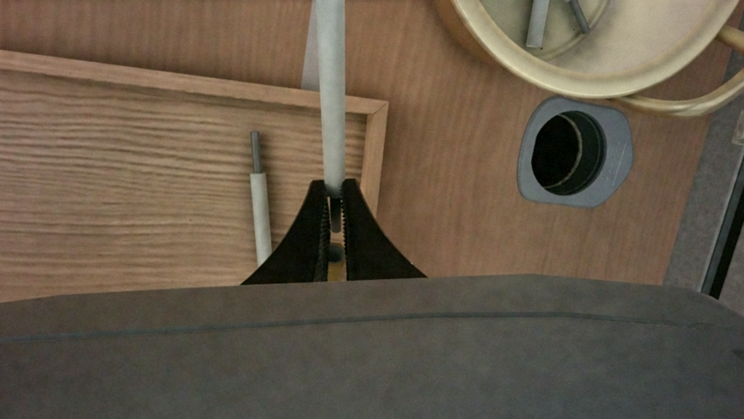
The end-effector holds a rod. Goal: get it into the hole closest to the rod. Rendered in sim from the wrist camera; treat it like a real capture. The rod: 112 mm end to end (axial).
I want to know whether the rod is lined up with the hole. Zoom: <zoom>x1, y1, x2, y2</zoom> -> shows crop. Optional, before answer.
<zoom>270, 160, 400, 290</zoom>
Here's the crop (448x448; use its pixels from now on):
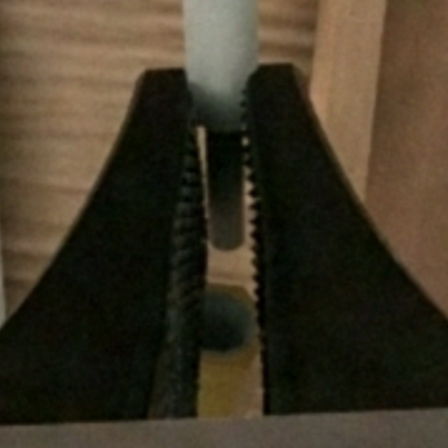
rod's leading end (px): (226, 239)
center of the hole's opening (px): (214, 322)
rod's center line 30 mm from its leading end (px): (222, 57)
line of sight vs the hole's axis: 41°
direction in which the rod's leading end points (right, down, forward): [-0.04, 0.71, 0.70]
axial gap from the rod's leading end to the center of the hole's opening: 21.4 mm
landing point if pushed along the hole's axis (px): (195, 345)
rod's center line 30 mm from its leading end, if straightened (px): (280, 60)
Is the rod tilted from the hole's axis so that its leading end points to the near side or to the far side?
far side
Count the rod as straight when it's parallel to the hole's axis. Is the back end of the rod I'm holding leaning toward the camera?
Yes.
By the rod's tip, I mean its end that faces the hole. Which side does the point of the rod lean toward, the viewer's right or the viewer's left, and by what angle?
The viewer's right, 12°
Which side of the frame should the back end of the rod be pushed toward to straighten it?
Right
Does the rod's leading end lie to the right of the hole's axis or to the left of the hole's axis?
left
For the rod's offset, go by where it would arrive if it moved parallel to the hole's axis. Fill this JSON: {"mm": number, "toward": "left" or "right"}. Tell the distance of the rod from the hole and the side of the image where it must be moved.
{"mm": 1.7, "toward": "right"}
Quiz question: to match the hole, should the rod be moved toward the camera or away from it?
Away from it
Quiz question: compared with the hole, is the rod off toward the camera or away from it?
Toward it
